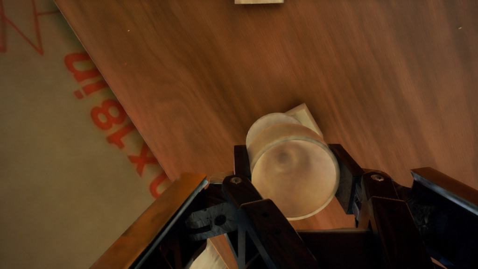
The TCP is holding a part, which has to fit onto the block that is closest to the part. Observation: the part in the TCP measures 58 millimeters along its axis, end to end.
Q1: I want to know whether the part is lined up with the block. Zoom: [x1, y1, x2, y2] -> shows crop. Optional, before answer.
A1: [190, 50, 360, 220]
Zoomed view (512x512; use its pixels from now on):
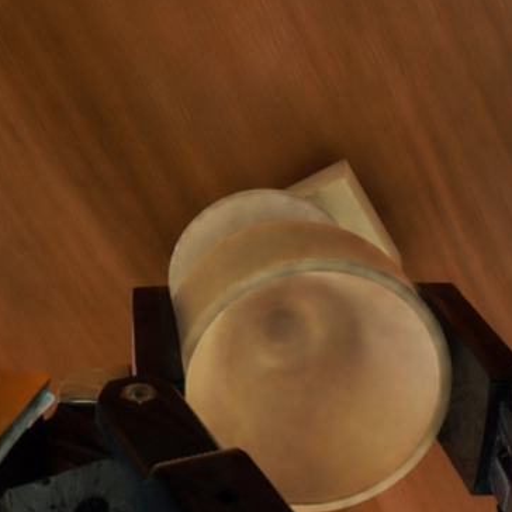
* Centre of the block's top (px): (317, 257)
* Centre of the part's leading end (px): (260, 277)
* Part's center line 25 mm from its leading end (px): (279, 318)
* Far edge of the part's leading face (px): (250, 361)
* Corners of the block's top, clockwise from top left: (231, 233), (344, 175), (405, 282), (293, 332)
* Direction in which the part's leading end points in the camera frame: [-0.03, -0.31, 0.95]
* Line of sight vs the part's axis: 21°
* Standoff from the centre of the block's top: 10 mm
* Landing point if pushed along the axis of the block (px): (263, 259)
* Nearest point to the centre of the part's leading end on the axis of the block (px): (316, 275)
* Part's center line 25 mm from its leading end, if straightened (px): (249, 328)
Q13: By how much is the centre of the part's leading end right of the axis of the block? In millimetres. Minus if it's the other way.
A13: -12
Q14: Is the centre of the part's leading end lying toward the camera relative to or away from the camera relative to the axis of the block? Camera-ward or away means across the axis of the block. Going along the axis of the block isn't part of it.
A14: Away
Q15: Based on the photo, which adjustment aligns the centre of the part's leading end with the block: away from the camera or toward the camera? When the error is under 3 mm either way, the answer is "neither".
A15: neither
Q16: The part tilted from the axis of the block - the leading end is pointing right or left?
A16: Left
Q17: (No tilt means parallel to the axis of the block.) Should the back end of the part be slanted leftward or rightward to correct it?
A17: It should be slanted leftward.
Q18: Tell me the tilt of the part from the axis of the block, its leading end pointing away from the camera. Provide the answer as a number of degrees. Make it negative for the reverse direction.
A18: 6
